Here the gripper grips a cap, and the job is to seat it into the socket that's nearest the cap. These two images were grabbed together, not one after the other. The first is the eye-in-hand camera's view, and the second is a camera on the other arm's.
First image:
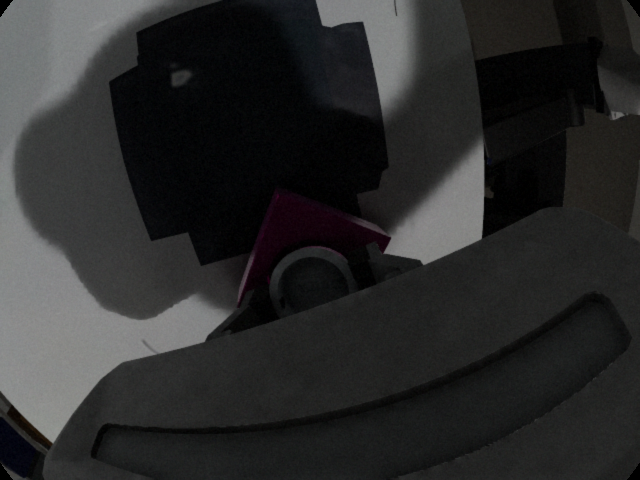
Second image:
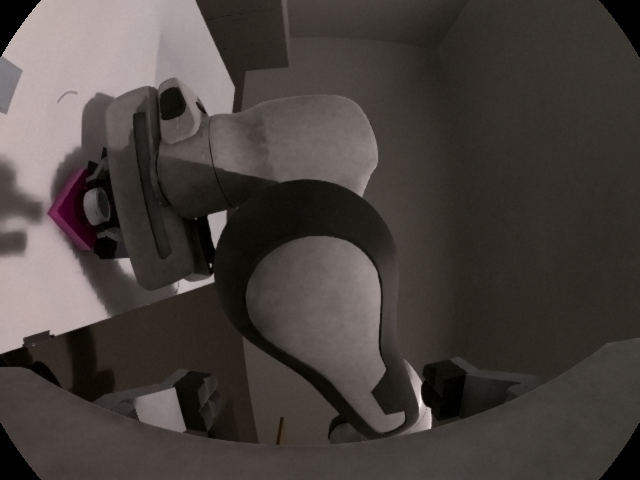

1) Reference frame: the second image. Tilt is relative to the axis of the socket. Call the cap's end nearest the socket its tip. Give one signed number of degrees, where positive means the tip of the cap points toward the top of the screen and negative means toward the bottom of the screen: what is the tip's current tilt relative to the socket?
-9
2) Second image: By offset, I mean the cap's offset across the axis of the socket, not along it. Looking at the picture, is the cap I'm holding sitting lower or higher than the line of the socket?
lower
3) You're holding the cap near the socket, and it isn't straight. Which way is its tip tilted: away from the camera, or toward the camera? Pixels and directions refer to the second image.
toward
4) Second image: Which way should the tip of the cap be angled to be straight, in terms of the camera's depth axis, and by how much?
Away from the camera, 25°
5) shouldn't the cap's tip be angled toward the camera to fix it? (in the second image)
no
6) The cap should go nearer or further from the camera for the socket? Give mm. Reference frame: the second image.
Further, 1.9 mm.
